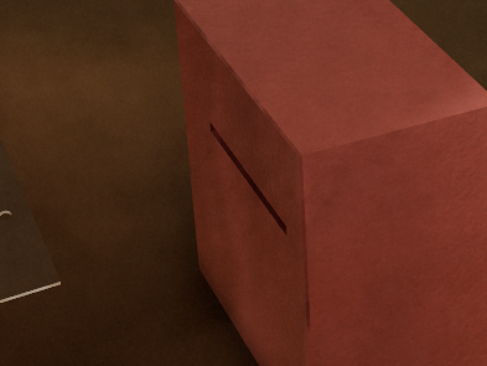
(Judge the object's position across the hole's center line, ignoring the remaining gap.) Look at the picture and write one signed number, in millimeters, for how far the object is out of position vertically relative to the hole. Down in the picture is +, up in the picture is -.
-6 mm

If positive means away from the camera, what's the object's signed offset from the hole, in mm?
+40 mm

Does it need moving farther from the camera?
No.
